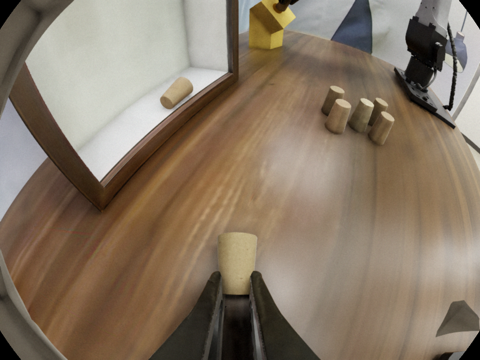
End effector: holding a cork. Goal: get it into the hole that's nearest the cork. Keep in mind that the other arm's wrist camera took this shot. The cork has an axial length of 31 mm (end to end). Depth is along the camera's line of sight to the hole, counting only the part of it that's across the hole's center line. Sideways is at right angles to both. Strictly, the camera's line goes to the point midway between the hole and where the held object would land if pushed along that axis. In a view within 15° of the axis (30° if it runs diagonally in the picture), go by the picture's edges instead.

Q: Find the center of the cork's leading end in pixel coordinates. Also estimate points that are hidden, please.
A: (280, 7)
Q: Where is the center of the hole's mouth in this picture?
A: (277, 8)
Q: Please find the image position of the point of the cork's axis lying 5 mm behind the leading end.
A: (281, 6)
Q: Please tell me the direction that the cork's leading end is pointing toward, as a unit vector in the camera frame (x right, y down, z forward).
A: [-0.26, -0.13, 0.96]
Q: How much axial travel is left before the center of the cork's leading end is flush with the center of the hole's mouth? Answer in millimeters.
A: Hard to tell at this size: about 0 to 18 mm. A closer look would help.
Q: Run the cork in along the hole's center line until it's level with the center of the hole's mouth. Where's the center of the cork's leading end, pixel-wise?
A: (279, 8)
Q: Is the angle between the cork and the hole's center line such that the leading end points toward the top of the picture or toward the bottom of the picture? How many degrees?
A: Hard to tell from this view: probably between 4° up and 25° down. A closer look or another angle would help.
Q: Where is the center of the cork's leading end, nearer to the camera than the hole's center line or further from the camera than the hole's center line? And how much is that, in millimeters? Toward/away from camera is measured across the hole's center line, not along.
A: Can't tell exactly from this view: somewhere between 5 mm nearer and 8 mm further. I'd look again from closer, or from another side.
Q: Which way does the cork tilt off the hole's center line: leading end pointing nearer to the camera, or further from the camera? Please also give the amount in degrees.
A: Unclear from this view: somewhere between 7° nearer and 22° further. A closer look or another angle would help.
